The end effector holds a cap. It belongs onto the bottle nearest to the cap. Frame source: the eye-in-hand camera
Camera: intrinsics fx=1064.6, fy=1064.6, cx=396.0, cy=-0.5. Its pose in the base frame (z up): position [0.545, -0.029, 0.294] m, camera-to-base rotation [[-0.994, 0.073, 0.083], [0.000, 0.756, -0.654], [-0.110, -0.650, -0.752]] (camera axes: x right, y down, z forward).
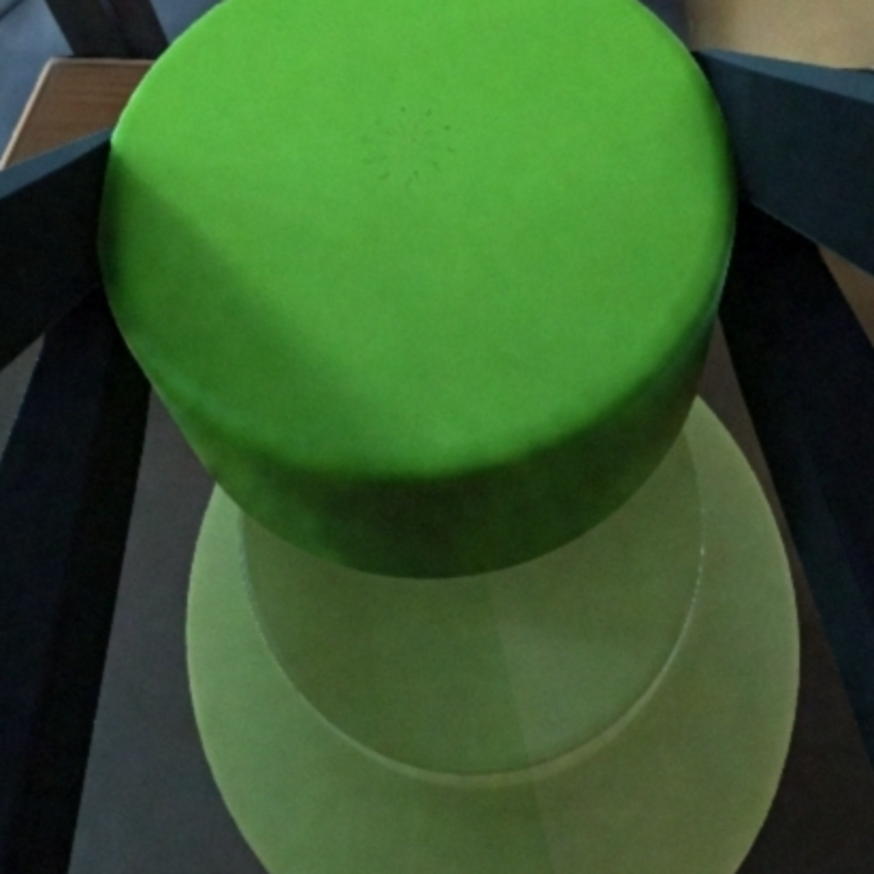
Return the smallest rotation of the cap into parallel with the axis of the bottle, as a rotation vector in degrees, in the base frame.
[-3, 0, 0]

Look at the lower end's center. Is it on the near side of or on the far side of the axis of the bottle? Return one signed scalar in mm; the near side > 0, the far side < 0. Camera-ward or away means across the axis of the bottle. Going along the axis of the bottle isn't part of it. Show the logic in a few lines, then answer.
Lower end at [430, 288], bottle at [463, 488]
Gap along the axis ≈ 10.4 mm
Pushed straight on, it lands at [439, 336]
Its miss has a component of 153.0 px to the far side
Scale that way ≈ 10.81 px/mm
Offset = 153.0 / 10.81 = 14.2 mm
Final answer: -14.2

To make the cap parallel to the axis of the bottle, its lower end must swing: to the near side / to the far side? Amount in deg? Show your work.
If it were straight, the cap would be seen about 26° from end-on
It's seen about 29° from end-on
Its top leans 29 - 26 = 3° to the far side, so its lower end points to the near side
Final answer: far side, 3 degrees

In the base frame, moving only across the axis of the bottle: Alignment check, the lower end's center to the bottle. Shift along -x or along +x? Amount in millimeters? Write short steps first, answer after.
Move right ≈ -0.6 mm, along [-0.99, -0.16, 0.00]
Move to the far side ≈ -14.2 mm, along [0.16, -0.99, 0.00]
x: -0.6 × -0.99 + -14.2 × 0.16 = -1.7 mm
Final answer: -x, 1.7 mm

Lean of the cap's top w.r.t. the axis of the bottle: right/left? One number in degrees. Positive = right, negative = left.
1

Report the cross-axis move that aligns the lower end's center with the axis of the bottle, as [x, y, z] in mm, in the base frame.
[-1.8, 14.1, 0.0]

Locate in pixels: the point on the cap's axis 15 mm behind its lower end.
[415, 196]

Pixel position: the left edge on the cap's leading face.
[166, 341]

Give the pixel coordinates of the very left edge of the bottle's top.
[233, 536]

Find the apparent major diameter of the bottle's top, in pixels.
506 px

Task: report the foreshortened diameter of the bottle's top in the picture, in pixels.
469 px

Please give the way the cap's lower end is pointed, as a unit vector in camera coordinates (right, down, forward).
[0.10, 0.69, 0.72]

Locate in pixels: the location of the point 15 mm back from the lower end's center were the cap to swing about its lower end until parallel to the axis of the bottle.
[414, 204]
